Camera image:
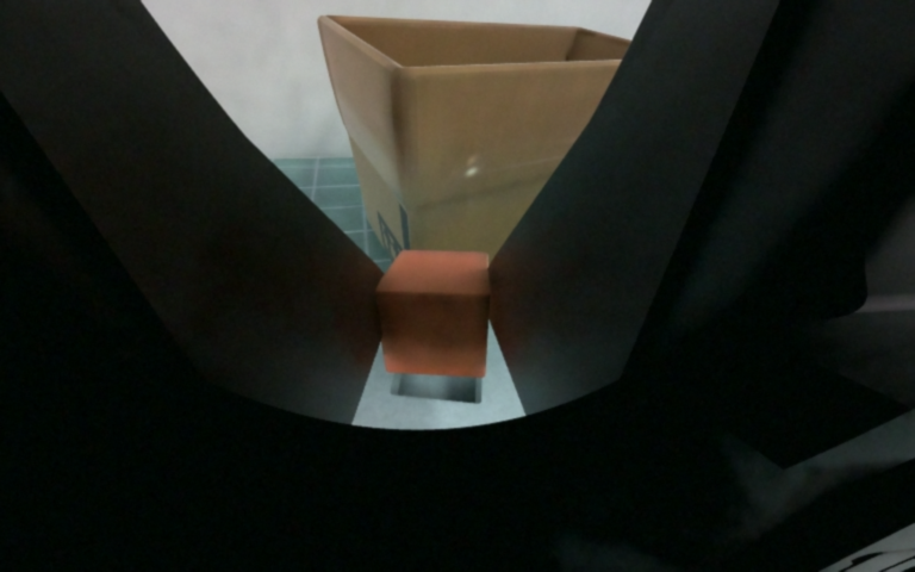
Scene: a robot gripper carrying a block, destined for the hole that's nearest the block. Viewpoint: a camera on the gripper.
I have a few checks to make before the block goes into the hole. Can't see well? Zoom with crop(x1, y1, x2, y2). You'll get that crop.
crop(280, 190, 500, 410)
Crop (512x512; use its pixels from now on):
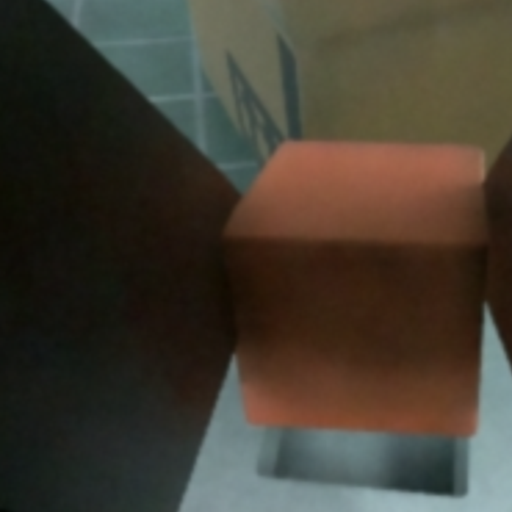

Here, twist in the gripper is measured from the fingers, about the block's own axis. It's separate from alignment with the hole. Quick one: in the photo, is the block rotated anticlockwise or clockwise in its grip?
It's rotated clockwise in its grip.

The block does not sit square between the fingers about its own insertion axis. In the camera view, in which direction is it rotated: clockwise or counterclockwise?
Clockwise

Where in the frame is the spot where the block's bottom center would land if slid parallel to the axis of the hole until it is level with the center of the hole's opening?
[371, 389]

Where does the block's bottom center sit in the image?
[374, 357]

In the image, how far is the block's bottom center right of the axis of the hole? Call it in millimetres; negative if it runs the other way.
-0.3

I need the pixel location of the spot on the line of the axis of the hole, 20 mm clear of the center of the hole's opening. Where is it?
[378, 335]

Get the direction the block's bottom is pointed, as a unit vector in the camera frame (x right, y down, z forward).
[0.00, 0.88, 0.48]

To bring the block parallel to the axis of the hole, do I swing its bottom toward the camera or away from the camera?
Away

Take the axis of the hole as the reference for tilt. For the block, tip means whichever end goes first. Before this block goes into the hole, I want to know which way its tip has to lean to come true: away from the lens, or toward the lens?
Away from the lens

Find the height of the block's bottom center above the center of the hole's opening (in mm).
12.6 mm

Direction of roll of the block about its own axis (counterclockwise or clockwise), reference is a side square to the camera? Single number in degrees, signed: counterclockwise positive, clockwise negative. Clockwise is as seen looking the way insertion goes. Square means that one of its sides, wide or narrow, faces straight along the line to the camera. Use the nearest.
-9

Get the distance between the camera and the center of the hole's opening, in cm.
12.4 cm

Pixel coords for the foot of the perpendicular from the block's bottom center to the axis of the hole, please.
[376, 356]

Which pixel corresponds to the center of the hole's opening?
[373, 388]

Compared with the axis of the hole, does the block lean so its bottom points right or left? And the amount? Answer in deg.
Right, 5 deg
